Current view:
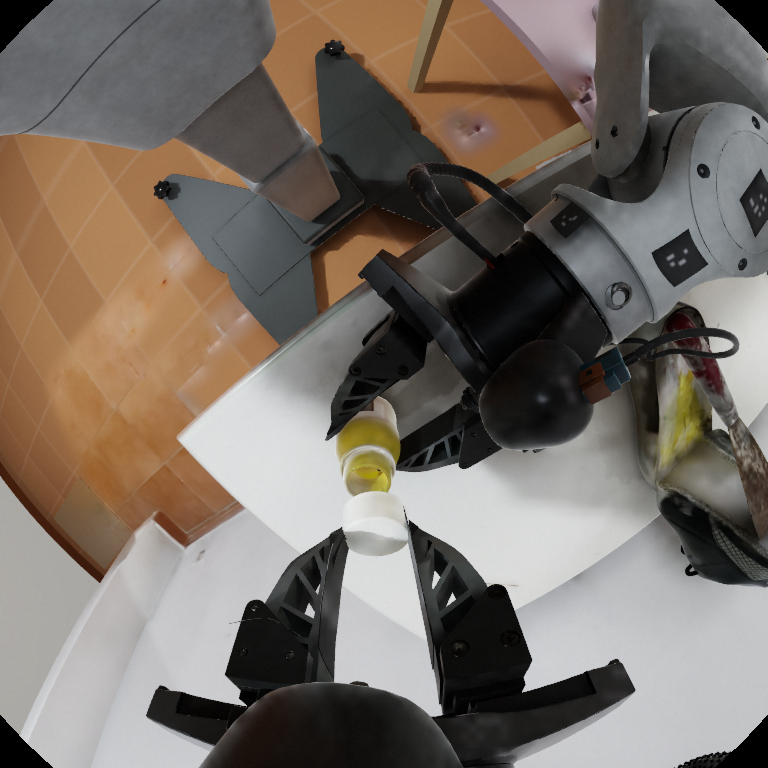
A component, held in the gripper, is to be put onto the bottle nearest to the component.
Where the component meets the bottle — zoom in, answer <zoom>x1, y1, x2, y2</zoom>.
<zoom>330, 440, 460, 570</zoom>
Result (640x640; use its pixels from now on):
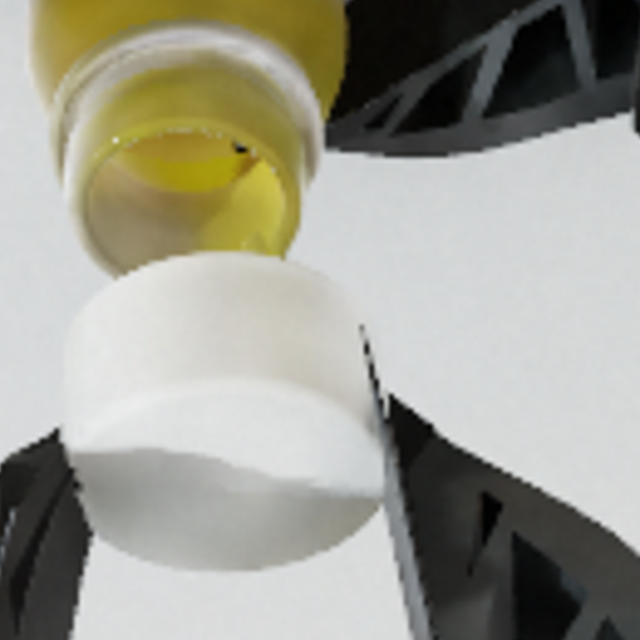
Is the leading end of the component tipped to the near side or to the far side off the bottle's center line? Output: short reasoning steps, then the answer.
If it were straight, the component would be seen about 42° from end-on
It's seen about 50° from end-on
Its tail end leans 50 - 42 = 8° to the far side, so its leading end points to the near side
So: near side
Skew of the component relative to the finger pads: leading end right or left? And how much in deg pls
0 deg
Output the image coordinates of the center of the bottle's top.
(192, 221)
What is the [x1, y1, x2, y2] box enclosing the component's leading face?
[65, 250, 380, 450]
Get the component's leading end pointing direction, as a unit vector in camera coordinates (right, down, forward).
[-0.04, -0.48, 0.88]
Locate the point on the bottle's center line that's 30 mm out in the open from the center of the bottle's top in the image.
(193, 405)
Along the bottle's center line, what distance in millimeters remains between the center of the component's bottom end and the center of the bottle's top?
22.9 mm
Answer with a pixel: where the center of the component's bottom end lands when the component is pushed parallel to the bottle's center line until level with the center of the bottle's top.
(219, 220)
